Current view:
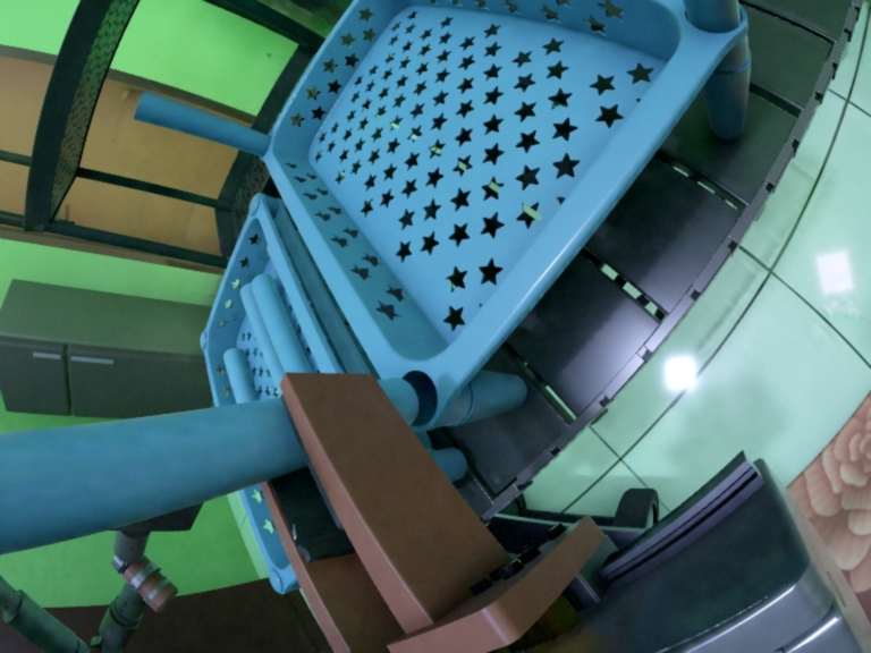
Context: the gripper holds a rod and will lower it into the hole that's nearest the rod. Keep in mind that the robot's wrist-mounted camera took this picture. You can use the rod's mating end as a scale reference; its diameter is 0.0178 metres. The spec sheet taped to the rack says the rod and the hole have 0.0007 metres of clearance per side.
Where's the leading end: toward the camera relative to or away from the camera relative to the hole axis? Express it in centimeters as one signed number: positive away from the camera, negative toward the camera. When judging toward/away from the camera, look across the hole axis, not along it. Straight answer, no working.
+0.40
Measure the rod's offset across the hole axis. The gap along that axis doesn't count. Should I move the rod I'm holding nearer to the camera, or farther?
I should move it nearer.
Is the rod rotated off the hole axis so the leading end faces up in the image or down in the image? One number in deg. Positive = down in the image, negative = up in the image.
-8
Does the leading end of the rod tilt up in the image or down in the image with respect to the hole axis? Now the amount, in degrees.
up, 8°
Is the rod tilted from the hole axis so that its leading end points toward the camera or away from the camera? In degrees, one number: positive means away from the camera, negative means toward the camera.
+6
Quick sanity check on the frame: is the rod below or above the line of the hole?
Below
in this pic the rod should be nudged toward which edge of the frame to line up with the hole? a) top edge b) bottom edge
a
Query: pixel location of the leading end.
[399, 401]
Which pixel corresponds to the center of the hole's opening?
[415, 398]
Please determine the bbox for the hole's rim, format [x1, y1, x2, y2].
[396, 370, 436, 426]
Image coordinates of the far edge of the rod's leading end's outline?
[381, 403]
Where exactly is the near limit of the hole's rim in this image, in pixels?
[437, 397]
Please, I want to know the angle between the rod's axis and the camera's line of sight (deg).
40°
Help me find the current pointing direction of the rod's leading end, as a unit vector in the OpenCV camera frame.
[0.54, -0.03, 0.84]
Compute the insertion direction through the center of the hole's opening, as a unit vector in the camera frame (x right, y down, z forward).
[0.65, 0.10, 0.75]
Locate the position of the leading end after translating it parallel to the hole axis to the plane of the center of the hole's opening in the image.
[407, 401]
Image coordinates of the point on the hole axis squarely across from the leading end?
[407, 399]
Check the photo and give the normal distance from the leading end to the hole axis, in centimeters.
0.40 cm
